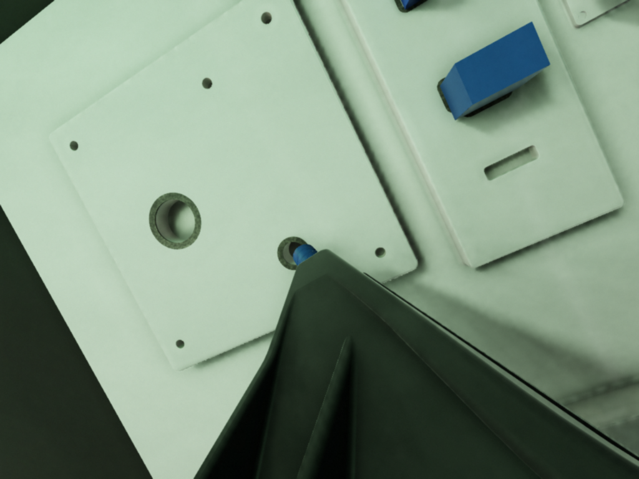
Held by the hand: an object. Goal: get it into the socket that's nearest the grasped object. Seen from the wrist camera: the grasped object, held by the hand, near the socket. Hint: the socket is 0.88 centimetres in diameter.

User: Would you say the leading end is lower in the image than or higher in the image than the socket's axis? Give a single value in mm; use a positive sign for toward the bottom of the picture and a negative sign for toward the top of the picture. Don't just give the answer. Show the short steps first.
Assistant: Leading end at [303, 254], socket at [293, 253]
Gap along the axis ≈ 7.7 mm
Pushed straight in, it lands at [308, 250]
Its miss has a component of 3.1 px toward the top of the picture
Scale that way ≈ 2.64 px/mm
Offset = 3.1 / 2.64 = 1.2 mm
Final answer: -1.2
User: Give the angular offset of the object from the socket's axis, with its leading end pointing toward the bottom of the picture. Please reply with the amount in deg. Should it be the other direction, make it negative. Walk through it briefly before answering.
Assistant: Leading end at [303, 254]
10 mm back along its center line: [313, 265]
If it were straight, that would be at [297, 260]
The difference has a component of 5.9 px toward the bottom of the picture
At about 3.11 px/mm, that's 5.9 / 3.11 = 1.9 mm
Its tail end leans asin(1.9 / 10) = 11° that way, so its leading end points toward the top of the picture
Final answer: -11
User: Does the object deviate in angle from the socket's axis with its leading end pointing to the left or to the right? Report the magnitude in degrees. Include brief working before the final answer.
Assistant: Leading end at [303, 254]
10 mm back along its center line: [313, 265]
If it were straight, that would be at [297, 260]
The difference has a component of 14.8 px to the right
At about 3.12 px/mm, that's 14.8 / 3.12 = 4.7 mm
Its tail end leans asin(4.7 / 10) = 28° that way, so its leading end points to the left
Final answer: 28 degrees left
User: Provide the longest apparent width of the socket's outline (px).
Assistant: 24
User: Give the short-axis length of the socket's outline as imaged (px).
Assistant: 23
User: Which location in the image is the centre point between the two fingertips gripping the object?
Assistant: [331, 267]
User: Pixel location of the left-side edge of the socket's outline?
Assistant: [282, 253]
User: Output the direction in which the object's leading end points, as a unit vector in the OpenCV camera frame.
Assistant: [-0.34, -0.31, 0.89]
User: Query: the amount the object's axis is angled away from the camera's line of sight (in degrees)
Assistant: 28
